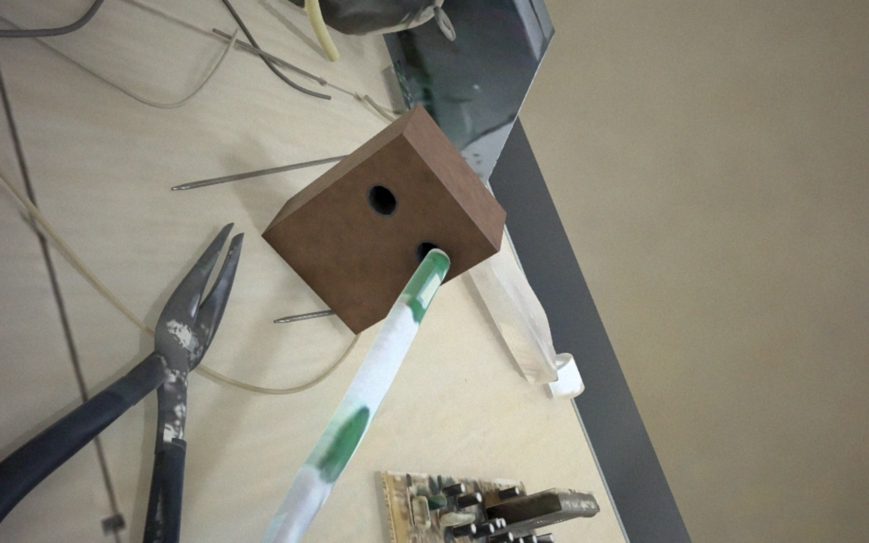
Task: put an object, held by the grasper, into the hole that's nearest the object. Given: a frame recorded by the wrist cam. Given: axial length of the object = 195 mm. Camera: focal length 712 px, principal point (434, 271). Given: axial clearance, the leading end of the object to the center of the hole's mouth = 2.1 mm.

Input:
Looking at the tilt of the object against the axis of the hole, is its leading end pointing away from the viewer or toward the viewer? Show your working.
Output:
Leading end at (439, 259)
50 mm back along its center line: (394, 338)
If it were straight, that would be at (416, 333)
The difference has a component of 12.6 px away from the viewer
At about 2.22 px/mm, that's 12.6 / 2.22 = 5.7 mm
Its tail end leans asin(5.7 / 50) = 7° that way, so its leading end points toward the viewer
So: toward
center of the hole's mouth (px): (429, 256)
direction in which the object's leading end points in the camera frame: [0.32, -0.57, 0.76]
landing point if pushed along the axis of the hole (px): (440, 257)
